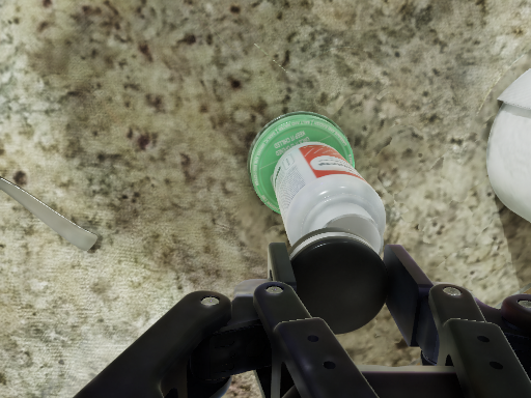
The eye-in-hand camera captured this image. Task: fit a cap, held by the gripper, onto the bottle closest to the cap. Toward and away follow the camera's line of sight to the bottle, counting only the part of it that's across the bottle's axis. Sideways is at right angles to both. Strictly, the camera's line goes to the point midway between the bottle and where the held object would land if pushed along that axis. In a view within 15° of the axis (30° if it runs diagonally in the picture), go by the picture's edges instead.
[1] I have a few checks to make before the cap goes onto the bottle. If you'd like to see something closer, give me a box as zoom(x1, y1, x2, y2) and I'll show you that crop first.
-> zoom(220, 120, 440, 340)
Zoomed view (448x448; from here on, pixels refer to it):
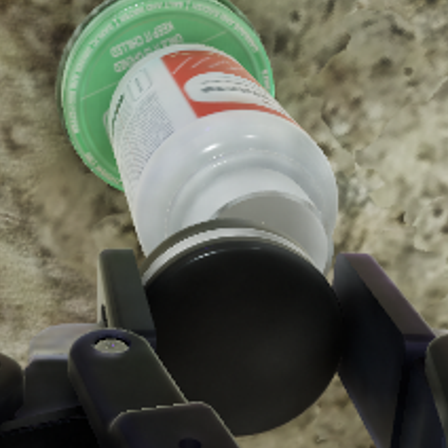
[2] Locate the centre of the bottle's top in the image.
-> (262, 257)
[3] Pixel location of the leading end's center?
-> (225, 311)
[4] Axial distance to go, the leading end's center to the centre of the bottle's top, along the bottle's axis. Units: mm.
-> 19.3 mm
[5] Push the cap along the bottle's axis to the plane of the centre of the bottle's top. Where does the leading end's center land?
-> (206, 266)
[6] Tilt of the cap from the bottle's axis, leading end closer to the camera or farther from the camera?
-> Farther
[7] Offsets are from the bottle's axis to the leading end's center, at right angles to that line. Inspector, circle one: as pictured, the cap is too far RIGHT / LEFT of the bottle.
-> Left
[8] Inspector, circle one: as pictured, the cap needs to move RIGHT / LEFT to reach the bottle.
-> Right
